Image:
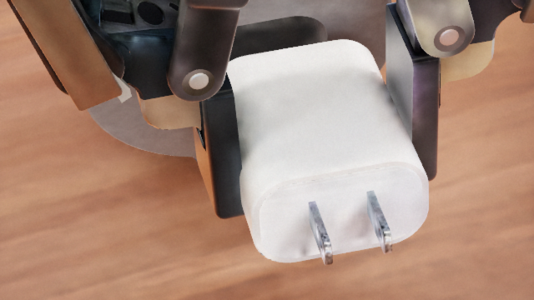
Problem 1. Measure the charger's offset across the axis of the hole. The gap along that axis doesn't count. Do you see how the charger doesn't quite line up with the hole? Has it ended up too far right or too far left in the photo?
It's ended up too far right.
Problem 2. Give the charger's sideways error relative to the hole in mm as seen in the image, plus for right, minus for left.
+10.0 mm
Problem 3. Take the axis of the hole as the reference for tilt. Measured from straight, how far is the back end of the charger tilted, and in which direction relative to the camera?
17°, toward the camera
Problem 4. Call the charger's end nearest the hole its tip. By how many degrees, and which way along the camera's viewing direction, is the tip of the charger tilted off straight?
17° away from the camera
